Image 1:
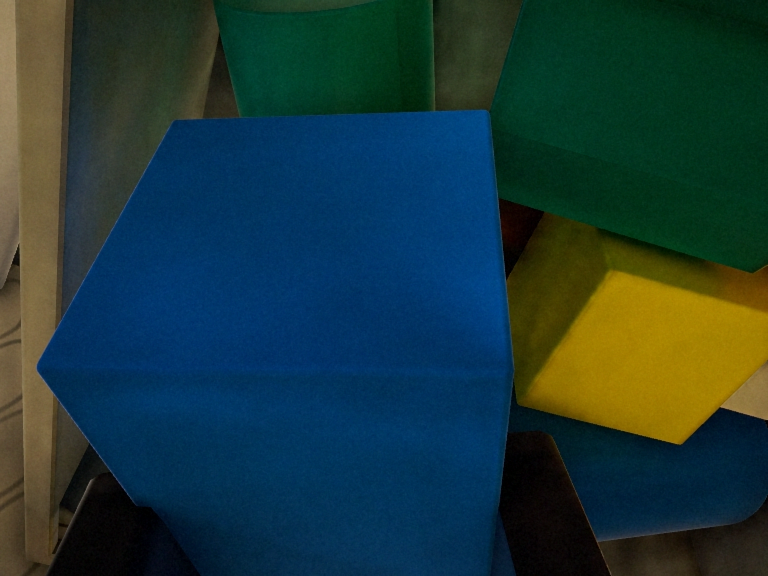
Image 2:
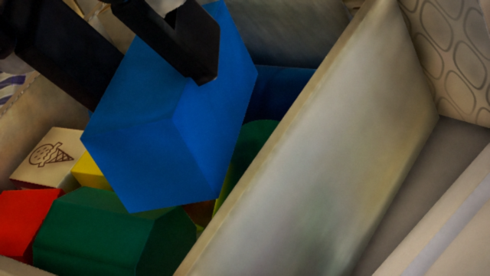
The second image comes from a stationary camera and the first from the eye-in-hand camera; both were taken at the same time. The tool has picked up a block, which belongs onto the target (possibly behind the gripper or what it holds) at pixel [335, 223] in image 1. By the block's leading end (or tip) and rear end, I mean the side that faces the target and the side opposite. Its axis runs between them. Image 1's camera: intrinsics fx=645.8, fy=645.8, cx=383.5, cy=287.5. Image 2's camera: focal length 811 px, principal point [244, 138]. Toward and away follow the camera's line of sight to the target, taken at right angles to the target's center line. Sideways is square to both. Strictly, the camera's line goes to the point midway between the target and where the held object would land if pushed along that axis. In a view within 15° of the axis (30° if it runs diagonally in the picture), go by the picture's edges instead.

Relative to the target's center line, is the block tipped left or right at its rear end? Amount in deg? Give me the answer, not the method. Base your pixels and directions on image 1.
right, 1°
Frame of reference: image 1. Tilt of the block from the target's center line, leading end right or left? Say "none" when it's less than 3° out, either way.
none
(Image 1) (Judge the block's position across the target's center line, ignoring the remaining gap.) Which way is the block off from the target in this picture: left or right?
right
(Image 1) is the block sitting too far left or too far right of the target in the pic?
too far right
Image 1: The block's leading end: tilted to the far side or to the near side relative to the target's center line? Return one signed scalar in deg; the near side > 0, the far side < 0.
+5
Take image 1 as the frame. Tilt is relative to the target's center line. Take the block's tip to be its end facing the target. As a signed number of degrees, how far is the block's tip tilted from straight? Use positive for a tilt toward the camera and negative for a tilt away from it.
+5°
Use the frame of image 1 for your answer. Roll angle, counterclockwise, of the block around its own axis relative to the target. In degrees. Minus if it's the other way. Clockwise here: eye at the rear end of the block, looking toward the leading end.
-1
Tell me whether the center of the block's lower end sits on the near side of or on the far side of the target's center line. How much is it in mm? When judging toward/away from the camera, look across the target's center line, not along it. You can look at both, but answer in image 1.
far side, 0.1 mm
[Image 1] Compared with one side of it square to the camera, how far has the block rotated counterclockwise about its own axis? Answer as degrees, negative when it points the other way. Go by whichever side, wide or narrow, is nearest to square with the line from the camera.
+10
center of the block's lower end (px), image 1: [359, 327]
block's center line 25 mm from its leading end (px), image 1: [335, 526]
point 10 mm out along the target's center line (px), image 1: [326, 265]
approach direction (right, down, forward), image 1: [0.06, -0.65, 0.76]
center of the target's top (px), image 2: [240, 184]
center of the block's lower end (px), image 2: [198, 139]
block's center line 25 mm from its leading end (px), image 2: [161, 74]
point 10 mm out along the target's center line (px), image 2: [227, 162]
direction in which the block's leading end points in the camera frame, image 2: [0.39, 0.75, 0.54]
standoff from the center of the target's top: 20.6 mm
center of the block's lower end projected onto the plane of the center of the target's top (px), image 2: [226, 183]
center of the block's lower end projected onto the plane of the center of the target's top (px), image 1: [372, 229]
